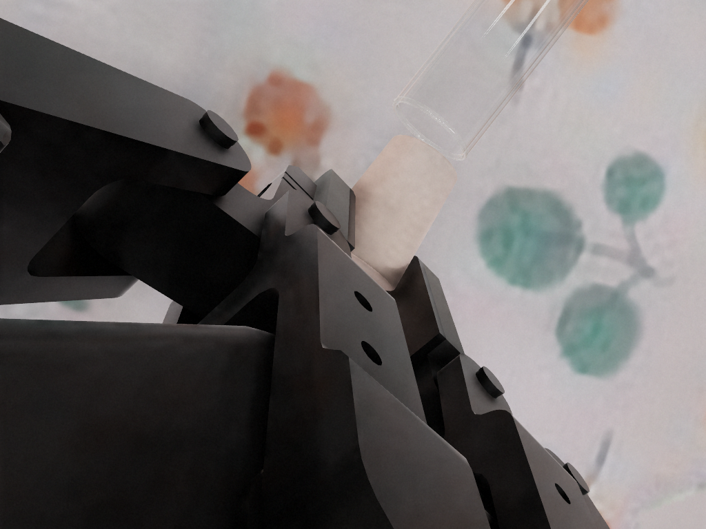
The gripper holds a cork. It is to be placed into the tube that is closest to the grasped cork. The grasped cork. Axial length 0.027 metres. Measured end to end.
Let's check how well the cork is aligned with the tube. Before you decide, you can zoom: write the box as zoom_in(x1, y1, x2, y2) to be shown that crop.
zoom_in(320, 50, 560, 290)
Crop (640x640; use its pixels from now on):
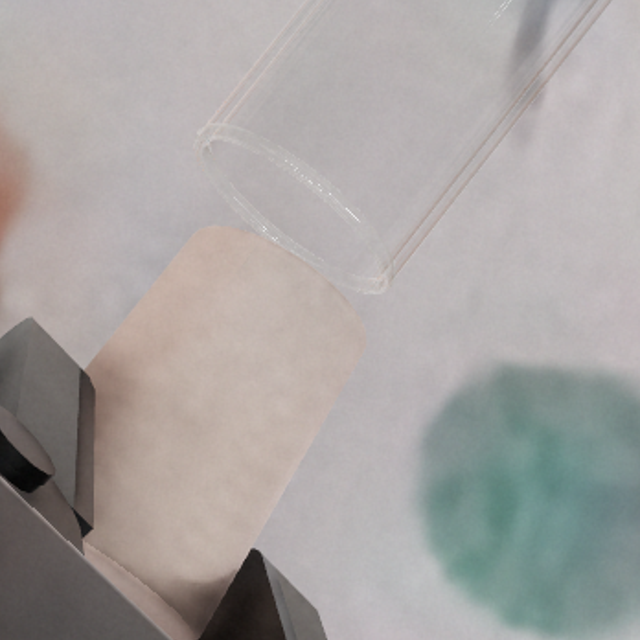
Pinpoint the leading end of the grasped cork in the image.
(281, 288)
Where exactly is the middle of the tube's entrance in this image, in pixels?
(289, 216)
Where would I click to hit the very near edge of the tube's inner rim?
(308, 189)
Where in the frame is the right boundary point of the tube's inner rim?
(373, 284)
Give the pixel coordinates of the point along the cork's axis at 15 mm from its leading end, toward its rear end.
(175, 444)
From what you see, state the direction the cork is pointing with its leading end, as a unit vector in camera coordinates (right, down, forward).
[0.56, -0.81, 0.16]
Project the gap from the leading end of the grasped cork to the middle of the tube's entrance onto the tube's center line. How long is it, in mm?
6 mm
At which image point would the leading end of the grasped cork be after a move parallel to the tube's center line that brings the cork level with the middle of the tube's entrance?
(329, 227)
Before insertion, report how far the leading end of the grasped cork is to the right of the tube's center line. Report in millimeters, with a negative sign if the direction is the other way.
3
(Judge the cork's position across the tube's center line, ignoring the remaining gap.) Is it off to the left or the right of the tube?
right
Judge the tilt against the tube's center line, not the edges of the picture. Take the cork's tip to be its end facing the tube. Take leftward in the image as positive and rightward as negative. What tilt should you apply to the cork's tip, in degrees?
-4°
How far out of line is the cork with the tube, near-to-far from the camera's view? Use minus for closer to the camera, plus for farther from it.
-4 mm
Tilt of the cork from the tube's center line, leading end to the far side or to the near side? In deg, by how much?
6° to the far side
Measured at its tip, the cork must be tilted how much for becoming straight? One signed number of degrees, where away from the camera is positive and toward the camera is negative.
-6°
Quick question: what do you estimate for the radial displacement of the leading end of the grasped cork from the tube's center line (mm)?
5
